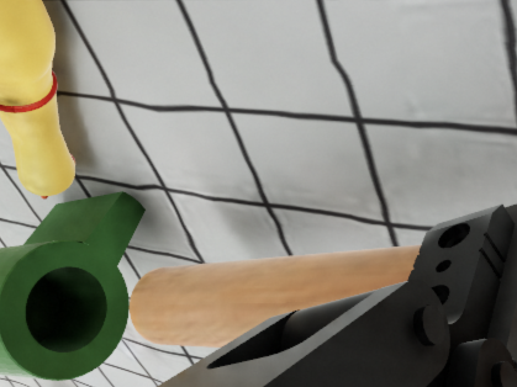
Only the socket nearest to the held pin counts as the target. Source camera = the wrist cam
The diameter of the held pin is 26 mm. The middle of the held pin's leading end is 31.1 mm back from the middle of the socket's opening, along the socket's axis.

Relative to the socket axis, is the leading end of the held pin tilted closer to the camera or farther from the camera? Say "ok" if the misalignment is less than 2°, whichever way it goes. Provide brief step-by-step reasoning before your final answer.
If it were straight, the held pin would be seen about 35° from end-on
It's seen about 28° from end-on
Its rear end leans 35 - 28 = 7° closer to the camera, so its leading end points farther from the camera
Answer: Farther

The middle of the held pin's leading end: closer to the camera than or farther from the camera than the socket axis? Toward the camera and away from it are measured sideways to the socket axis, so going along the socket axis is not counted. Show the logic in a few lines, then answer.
Leading end at (164, 305), socket at (68, 309)
Gap along the axis ≈ 31.1 mm
Pushed straight in, it lands at (113, 306)
Its miss has a component of 45.6 px farther from the camera
Scale that way ≈ 2.62 px/mm
Offset = 45.6 / 2.62 = 17.4 mm
Answer: Farther
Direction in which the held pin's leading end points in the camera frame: [-0.71, 0.12, 0.70]
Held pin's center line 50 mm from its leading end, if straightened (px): (263, 303)
